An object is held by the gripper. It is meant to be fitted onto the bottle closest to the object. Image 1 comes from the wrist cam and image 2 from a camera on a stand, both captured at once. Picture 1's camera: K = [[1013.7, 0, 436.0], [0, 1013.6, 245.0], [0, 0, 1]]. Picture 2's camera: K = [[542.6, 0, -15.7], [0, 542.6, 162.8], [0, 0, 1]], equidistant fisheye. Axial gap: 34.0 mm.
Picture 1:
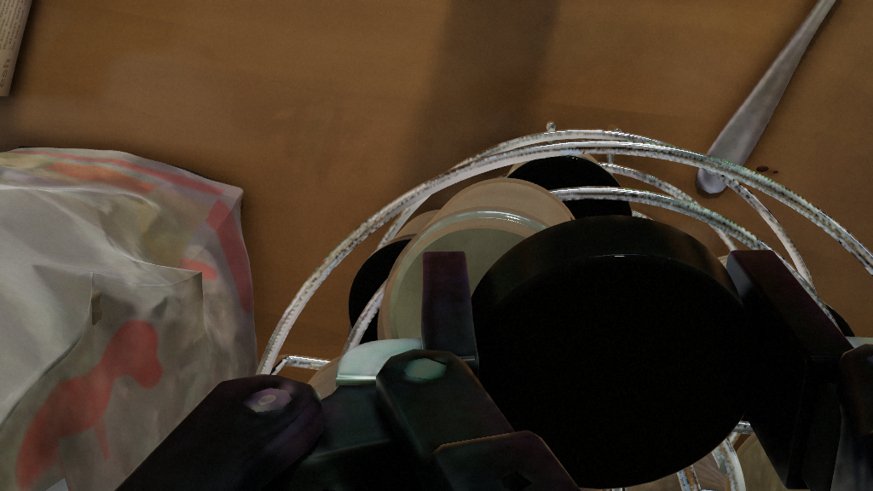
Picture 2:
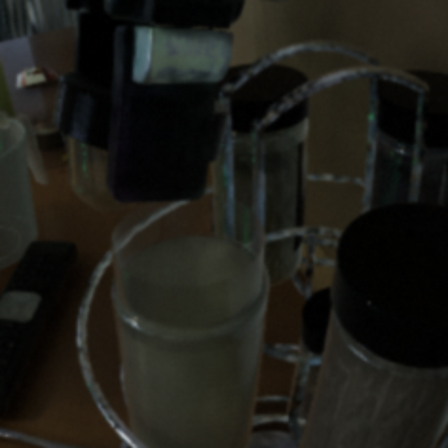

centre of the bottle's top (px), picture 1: [487, 316]
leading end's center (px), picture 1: [600, 335]
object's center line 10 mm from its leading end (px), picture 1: [609, 373]
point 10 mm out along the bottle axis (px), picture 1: [484, 328]
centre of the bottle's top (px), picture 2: [189, 277]
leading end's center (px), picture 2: [136, 135]
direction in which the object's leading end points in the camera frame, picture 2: [-0.12, 0.94, 0.32]
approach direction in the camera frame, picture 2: [0.25, 0.88, 0.41]
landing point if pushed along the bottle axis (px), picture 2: [150, 240]
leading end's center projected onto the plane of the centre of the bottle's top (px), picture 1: [591, 294]
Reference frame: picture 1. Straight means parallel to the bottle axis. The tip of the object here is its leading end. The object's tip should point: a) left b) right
b
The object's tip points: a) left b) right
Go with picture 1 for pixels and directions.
a
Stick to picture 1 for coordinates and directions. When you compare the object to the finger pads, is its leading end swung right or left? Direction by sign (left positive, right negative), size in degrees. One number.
-0.9
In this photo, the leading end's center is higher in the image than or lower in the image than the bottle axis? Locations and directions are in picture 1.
higher
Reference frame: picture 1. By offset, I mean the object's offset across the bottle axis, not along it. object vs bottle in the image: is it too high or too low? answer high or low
high
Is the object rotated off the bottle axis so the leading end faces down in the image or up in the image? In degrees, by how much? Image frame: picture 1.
up, 21.8 degrees
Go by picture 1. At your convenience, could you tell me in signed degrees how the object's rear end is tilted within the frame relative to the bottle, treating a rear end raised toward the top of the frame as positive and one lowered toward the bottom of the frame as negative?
-21.8°
